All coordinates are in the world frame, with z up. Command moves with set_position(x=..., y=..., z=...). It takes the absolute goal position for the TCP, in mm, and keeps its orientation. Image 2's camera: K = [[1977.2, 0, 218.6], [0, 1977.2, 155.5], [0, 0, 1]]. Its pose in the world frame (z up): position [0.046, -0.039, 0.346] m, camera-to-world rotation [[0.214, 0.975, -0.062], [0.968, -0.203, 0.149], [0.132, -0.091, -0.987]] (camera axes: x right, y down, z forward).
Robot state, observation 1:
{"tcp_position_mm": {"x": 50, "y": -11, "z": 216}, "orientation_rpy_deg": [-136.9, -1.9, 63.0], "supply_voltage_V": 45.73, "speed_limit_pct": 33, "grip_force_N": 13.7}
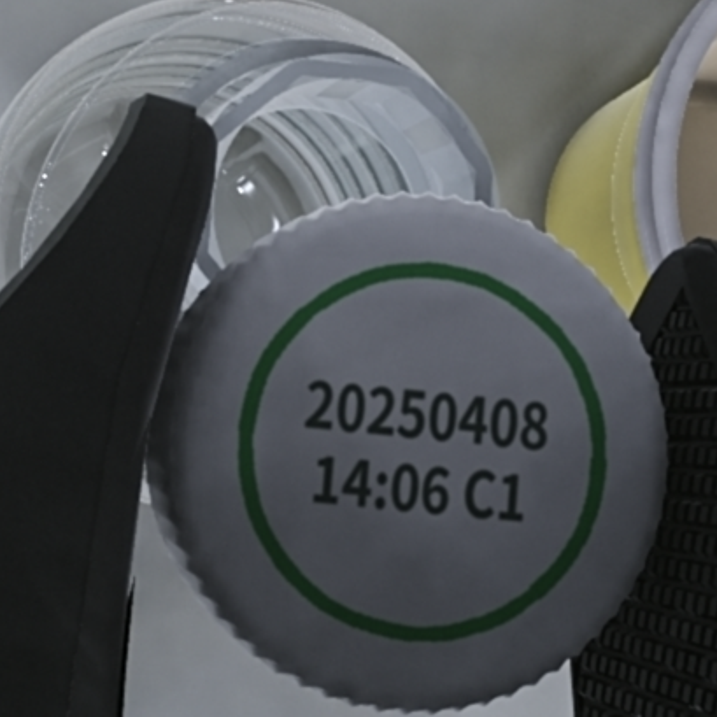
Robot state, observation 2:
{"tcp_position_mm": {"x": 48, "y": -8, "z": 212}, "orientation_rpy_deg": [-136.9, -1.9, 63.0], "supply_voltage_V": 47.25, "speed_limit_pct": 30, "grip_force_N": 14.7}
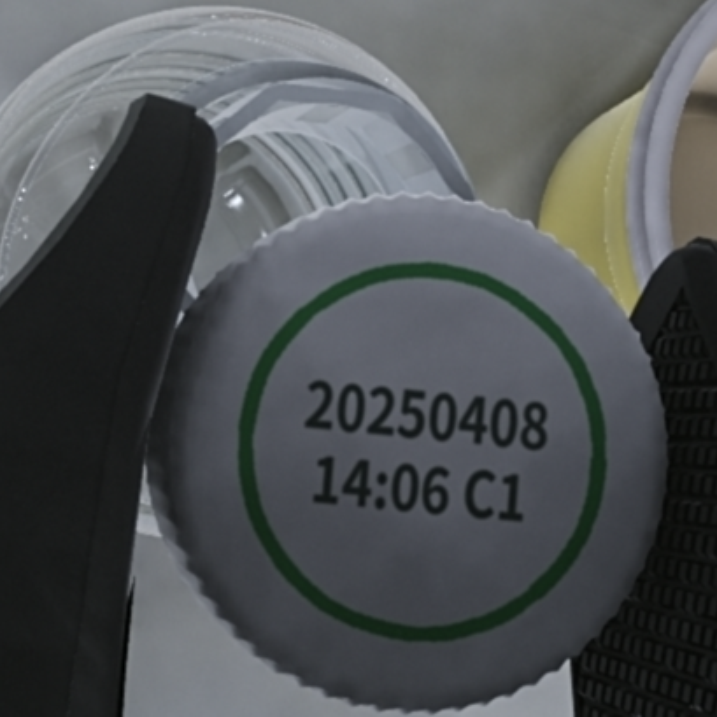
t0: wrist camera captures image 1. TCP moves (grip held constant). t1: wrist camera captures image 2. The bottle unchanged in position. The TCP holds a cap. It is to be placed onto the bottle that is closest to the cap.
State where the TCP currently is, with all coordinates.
{"x": 48, "y": -8, "z": 212}
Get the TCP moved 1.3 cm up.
set_position(x=48, y=-8, z=225)
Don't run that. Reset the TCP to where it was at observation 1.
set_position(x=50, y=-11, z=216)
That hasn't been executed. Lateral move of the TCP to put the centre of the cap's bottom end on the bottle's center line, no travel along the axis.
set_position(x=34, y=-5, z=212)
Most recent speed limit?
30%
